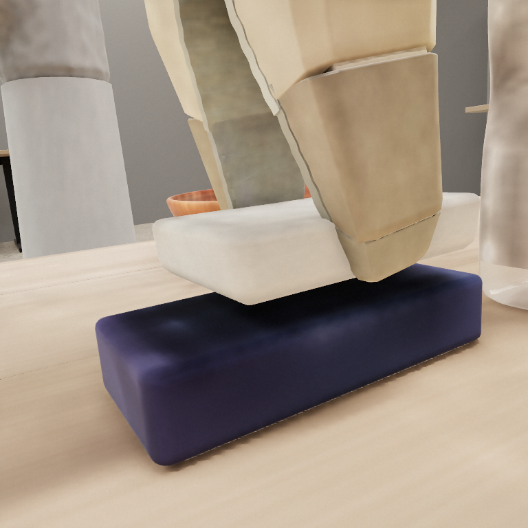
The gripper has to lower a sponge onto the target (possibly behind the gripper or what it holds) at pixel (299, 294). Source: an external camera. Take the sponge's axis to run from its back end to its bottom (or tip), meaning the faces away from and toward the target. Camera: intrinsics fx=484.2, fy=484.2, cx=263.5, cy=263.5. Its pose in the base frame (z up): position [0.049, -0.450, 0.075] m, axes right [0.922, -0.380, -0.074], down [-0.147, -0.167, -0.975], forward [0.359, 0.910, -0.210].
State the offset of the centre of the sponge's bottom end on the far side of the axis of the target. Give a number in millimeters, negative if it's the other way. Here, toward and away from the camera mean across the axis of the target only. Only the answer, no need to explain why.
-1.2

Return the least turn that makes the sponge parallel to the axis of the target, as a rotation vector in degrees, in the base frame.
[0, 1, 0]

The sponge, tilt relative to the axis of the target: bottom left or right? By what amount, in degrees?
0 degrees

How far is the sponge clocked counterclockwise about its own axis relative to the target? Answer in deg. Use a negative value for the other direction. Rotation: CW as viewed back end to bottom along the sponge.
0

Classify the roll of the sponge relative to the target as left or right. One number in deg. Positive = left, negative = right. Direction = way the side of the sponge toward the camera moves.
0

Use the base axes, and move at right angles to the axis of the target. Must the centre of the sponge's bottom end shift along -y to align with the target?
no

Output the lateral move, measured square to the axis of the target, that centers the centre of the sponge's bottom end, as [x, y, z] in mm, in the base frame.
[-6.0, 4.4, 0.0]

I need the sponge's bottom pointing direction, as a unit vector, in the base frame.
[0.01, 0.00, -1.00]
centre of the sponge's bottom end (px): (318, 263)
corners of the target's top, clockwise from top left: (88, 318), (373, 254), (488, 273), (147, 377)
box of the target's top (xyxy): [88, 254, 488, 377]
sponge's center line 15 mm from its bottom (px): (315, 220)
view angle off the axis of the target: 74 degrees
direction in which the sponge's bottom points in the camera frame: [0.08, 0.97, 0.21]

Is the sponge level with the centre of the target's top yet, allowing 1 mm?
no
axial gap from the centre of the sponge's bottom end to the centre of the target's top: 11.3 mm
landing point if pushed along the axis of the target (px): (320, 294)
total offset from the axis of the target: 7.5 mm
